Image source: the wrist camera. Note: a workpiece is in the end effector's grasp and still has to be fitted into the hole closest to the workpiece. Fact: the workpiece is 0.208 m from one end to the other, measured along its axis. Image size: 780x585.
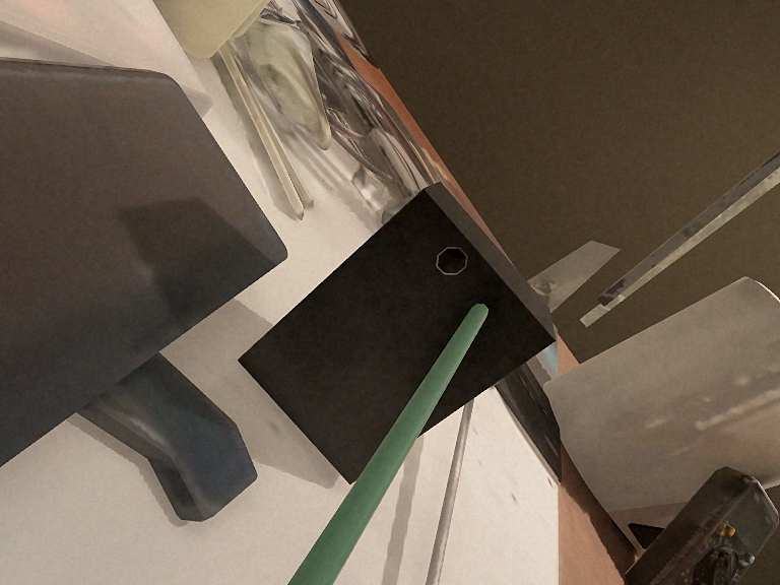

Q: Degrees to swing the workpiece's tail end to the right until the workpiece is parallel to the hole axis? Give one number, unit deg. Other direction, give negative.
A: +7
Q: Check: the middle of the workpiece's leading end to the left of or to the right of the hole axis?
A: Right
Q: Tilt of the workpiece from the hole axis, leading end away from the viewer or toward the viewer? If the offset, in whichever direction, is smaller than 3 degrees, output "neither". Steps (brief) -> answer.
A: If it were straight, the workpiece would be seen about 17° from end-on
It's seen about 27° from end-on
Its tail end leans 27 - 17 = 10° away from the viewer, so its leading end points toward the viewer
So: Toward
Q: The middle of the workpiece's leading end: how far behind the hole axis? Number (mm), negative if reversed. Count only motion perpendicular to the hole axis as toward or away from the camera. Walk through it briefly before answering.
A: Leading end at [479, 311], hole at [451, 261]
Gap along the axis ≈ 3.6 mm
Pushed straight in, it lands at [480, 307]
Its miss has a component of 33.5 px away from the viewer
Scale that way ≈ 3.31 px/mm
Offset = 33.5 / 3.31 = 10.1 mm
So: +10.1
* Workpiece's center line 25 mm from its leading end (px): [455, 351]
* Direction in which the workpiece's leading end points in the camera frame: [0.39, -0.36, 0.85]
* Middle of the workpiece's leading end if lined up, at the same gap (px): [450, 263]
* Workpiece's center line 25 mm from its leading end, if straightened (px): [472, 341]
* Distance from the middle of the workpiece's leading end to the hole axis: 16.1 mm
